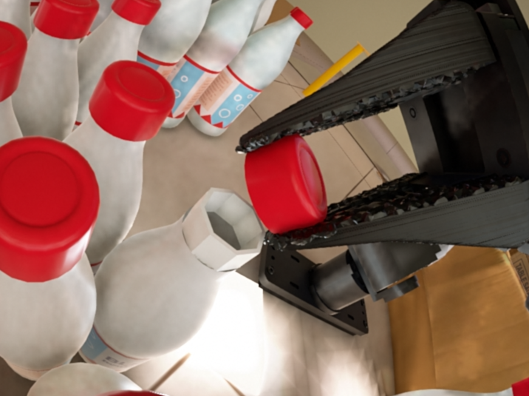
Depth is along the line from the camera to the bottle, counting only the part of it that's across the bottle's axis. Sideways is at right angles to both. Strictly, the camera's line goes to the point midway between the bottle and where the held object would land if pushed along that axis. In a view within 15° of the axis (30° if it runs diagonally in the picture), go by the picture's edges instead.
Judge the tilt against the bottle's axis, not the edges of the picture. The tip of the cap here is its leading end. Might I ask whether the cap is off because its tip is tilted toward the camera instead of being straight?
Yes
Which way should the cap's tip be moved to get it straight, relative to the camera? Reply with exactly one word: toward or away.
away
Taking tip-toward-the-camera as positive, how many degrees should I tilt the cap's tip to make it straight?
-5 degrees
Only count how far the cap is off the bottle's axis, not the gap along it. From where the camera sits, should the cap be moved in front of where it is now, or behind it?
in front
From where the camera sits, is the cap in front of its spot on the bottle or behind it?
behind
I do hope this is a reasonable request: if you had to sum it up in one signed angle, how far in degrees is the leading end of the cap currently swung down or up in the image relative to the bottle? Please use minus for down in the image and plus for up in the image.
+21°
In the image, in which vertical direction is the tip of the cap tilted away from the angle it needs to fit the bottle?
Up
